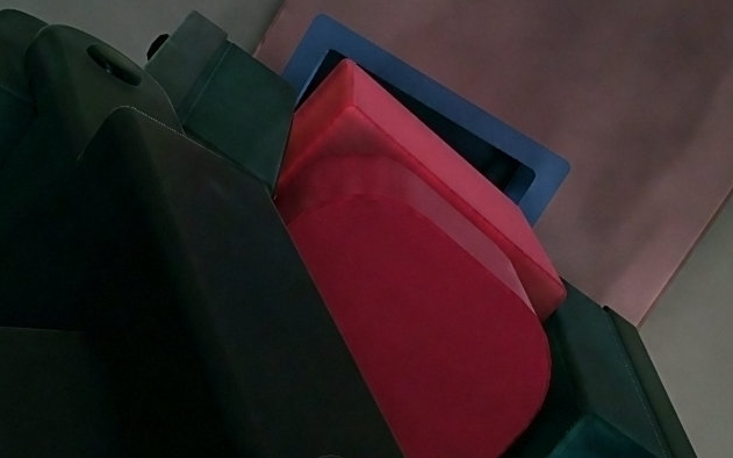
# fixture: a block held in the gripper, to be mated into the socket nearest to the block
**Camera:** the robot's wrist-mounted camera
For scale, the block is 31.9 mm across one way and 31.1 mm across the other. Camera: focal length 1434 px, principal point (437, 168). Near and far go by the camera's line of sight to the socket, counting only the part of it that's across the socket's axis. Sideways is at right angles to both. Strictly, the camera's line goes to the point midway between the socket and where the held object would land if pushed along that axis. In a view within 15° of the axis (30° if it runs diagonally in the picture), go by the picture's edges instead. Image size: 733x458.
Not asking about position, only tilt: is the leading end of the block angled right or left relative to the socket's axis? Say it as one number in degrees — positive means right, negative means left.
-6

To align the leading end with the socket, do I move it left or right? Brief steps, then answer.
Leading end at (354, 224), socket at (370, 212)
Gap along the axis ≈ 5.0 mm
Pushed straight in, it lands at (359, 213)
Its miss has a component of 10.3 px left
Scale that way ≈ 7.48 px/mm
Offset = 10.3 / 7.48 = 1.4 mm
Final answer: Right

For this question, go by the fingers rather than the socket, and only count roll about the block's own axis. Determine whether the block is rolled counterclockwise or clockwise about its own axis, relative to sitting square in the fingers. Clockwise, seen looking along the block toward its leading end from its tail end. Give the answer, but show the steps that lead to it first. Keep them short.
Across its leading end, its midline runs from (274, 313) to (436, 134)
Square in the fingers, that would run from (283, 320) to (427, 127)
So it's rolled about 5° clockwise
Final answer: Clockwise

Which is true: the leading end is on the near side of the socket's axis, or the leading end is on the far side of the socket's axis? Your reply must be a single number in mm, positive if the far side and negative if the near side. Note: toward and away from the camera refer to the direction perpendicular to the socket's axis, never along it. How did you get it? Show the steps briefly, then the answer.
Leading end at (354, 224), socket at (370, 212)
Gap along the axis ≈ 5.0 mm
Pushed straight in, it lands at (359, 213)
Its miss has a component of 5.3 px to the far side
Scale that way ≈ 7.13 px/mm
Offset = 5.3 / 7.13 = 0.7 mm
Final answer: 0.7

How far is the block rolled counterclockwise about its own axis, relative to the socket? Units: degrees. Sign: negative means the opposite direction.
-11

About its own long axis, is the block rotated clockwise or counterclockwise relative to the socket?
Clockwise

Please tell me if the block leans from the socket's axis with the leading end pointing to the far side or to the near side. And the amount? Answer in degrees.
6° to the far side

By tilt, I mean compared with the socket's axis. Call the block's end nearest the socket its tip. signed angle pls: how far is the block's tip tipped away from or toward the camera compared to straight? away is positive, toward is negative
+6°

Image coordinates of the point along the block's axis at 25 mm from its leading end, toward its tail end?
(358, 276)

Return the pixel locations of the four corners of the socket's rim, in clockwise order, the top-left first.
(327, 46), (538, 173), (410, 369), (207, 250)

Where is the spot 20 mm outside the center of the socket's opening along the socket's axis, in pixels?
(353, 259)

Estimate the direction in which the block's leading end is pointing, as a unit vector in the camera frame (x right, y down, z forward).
[-0.07, -0.20, 0.98]

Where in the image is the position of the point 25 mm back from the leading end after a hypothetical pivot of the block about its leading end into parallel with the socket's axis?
(330, 289)
